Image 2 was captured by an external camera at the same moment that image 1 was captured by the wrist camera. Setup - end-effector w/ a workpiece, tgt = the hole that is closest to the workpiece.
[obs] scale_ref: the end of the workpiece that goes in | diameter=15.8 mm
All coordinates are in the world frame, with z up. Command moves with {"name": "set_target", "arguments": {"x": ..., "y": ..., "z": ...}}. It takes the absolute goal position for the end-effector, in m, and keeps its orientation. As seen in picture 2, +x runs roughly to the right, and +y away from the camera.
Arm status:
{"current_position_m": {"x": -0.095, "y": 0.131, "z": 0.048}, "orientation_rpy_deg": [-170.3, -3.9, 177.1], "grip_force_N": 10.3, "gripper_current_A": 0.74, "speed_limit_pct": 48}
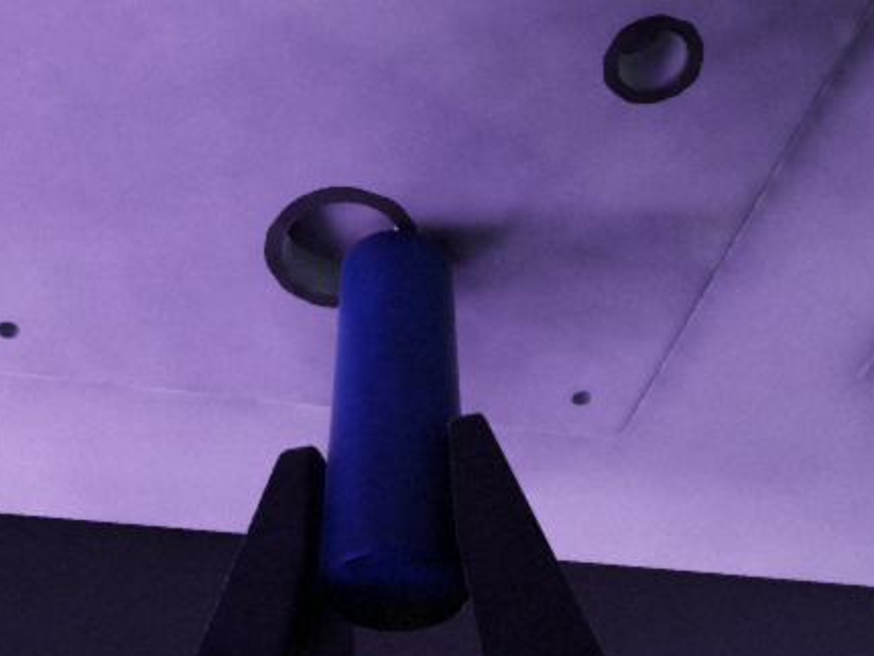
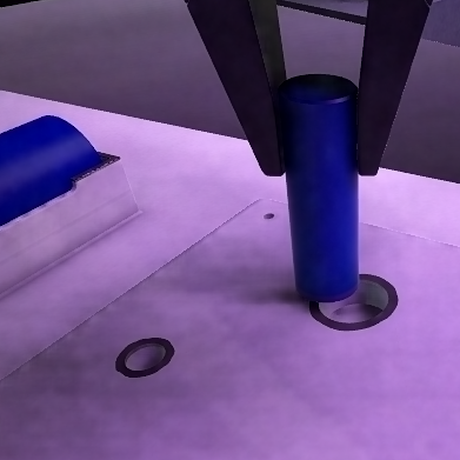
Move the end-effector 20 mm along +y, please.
{"name": "set_target", "arguments": {"x": -0.095, "y": 0.151, "z": 0.048}}
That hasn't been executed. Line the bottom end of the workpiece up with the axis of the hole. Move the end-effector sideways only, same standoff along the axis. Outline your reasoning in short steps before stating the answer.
Now at {"x": -0.095, "y": 0.131, "z": 0.048}
Move by {"x": 0.006, "y": -0.005, "z": 0.000}
x: -0.095 + 0.006 = -0.089
y: 0.131 - 0.005 = 0.126
z: 0.048 + 0.000 = 0.048
Answer: {"name": "set_target", "arguments": {"x": -0.089, "y": 0.126, "z": 0.048}}
